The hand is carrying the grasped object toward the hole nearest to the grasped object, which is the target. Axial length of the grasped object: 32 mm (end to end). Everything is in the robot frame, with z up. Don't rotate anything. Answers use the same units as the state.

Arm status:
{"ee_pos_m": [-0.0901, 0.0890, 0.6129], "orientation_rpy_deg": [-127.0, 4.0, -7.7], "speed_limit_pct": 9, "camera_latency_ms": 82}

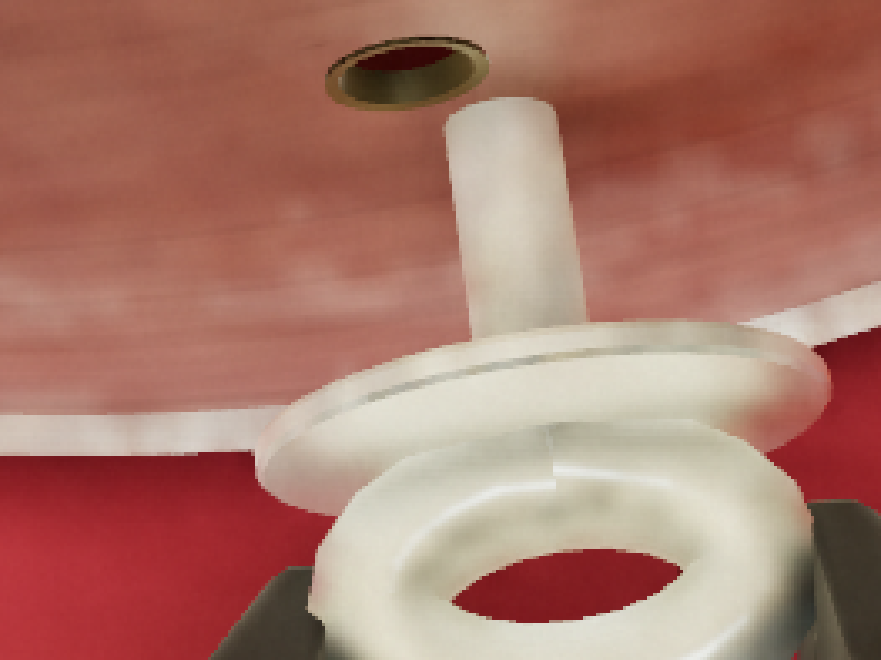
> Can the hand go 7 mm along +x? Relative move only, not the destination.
[0.0070, 0.0000, 0.0000]
